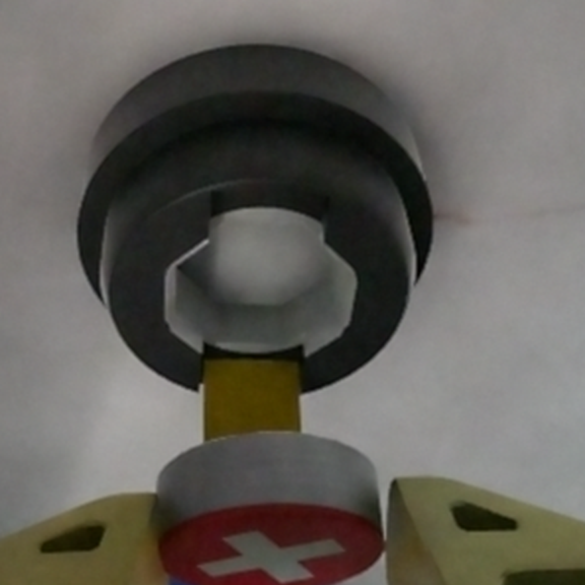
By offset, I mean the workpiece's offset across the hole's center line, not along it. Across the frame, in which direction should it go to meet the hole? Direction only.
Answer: right
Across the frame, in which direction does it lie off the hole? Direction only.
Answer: left
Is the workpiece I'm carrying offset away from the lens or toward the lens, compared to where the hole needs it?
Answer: It's offset toward the lens.
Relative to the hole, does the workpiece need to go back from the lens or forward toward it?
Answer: Back from the lens, 9.8 mm.
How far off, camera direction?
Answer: 9.8 mm too close to the camera.
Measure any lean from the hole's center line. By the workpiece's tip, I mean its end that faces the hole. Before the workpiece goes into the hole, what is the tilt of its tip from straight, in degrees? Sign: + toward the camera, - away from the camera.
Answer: +13.4°
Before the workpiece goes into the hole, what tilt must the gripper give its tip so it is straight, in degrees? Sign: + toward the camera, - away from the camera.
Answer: -13.4°
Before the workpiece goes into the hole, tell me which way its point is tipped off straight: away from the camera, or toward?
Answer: Toward
